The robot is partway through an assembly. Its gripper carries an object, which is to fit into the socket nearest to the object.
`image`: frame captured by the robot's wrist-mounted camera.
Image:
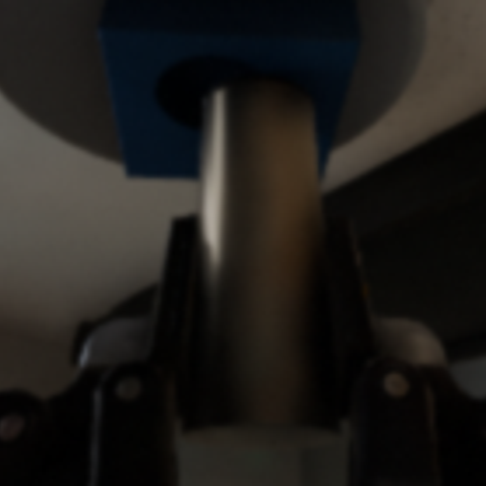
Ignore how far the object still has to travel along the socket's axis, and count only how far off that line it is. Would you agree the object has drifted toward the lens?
No

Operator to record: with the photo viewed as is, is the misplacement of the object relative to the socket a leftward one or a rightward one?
Rightward

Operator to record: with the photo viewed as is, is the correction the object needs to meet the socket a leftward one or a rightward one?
Leftward

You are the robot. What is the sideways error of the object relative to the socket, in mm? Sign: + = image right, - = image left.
+12.6 mm

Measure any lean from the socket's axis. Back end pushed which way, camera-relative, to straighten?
Toward the camera.

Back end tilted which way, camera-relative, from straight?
Away from the camera.

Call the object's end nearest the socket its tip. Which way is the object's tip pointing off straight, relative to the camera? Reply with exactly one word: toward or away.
toward
